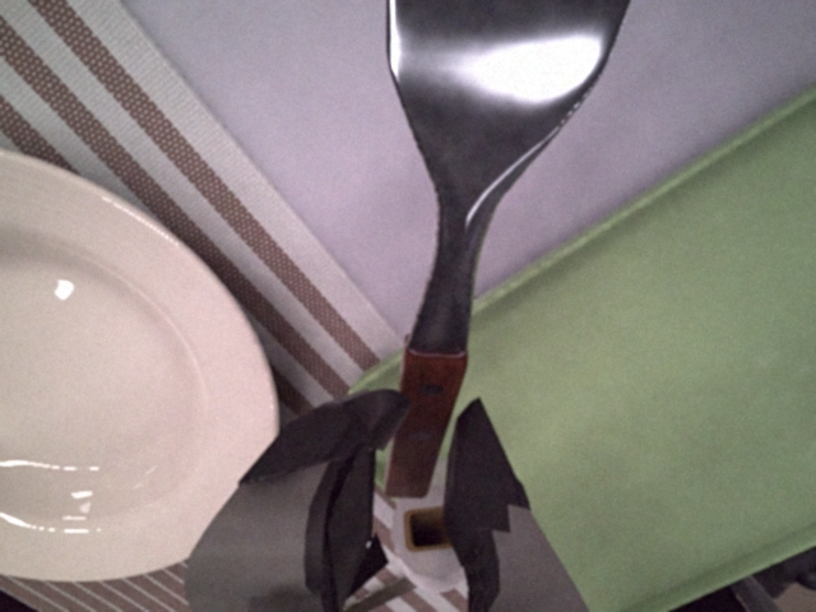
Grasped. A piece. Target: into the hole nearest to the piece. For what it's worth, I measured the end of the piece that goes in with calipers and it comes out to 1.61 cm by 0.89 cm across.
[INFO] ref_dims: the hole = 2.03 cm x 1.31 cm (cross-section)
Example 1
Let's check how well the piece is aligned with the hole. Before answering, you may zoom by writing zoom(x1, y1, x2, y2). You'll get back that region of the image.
zoom(350, 390, 510, 550)
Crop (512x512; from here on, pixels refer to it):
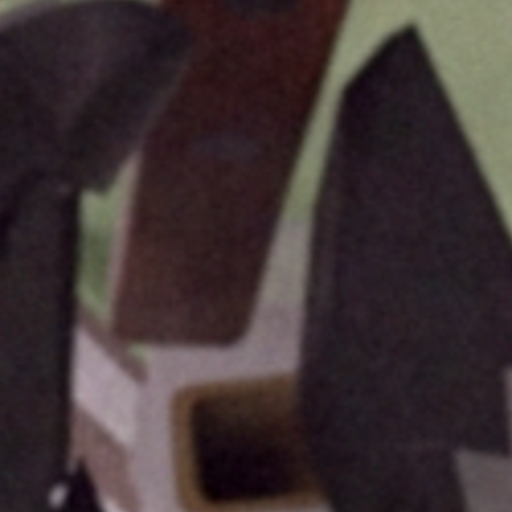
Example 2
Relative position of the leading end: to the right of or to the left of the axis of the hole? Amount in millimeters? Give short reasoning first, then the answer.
Leading end at [177, 312], hole at [270, 442]
Gap along the axis ≈ 28.4 mm
Pushed straight in, it lands at [192, 386]
Its miss has a component of 69.8 px to the left
Scale that way ≈ 7.78 px/mm
Offset = 69.8 / 7.78 = 9.0 mm
Answer: Left, 9.0 mm
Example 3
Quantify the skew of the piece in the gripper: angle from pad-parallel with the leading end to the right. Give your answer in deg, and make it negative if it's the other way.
-1
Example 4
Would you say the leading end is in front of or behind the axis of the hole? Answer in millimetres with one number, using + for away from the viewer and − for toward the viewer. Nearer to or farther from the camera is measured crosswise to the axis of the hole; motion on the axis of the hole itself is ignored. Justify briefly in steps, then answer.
Leading end at [177, 312], hole at [270, 442]
Gap along the axis ≈ 28.4 mm
Pushed straight in, it lands at [192, 386]
Its miss has a component of 66.8 px away from the viewer
Scale that way ≈ 8.28 px/mm
Offset = 66.8 / 8.28 = 8.1 mm
Answer: 8.1
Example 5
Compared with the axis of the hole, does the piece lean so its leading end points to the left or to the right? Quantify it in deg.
Left, 7°
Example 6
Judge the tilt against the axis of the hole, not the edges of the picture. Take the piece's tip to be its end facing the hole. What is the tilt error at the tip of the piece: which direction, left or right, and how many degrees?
Left, 7°
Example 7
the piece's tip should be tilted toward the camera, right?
yes
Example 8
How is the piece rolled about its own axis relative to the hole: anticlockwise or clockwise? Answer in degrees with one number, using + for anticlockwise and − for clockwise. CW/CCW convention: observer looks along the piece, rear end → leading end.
-6
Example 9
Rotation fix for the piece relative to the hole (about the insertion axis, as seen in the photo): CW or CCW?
CCW
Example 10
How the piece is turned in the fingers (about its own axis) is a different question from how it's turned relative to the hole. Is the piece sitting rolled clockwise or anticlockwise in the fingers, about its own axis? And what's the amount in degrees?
Anticlockwise, 2°
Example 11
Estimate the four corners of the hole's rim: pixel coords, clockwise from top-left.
[186, 397], [341, 378], [358, 489], [196, 508]
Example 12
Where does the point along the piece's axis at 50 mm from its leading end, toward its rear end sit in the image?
[212, 147]
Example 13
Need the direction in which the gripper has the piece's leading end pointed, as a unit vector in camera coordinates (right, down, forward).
[-0.07, 0.61, 0.79]
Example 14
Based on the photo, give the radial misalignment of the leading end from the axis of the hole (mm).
12.1 mm
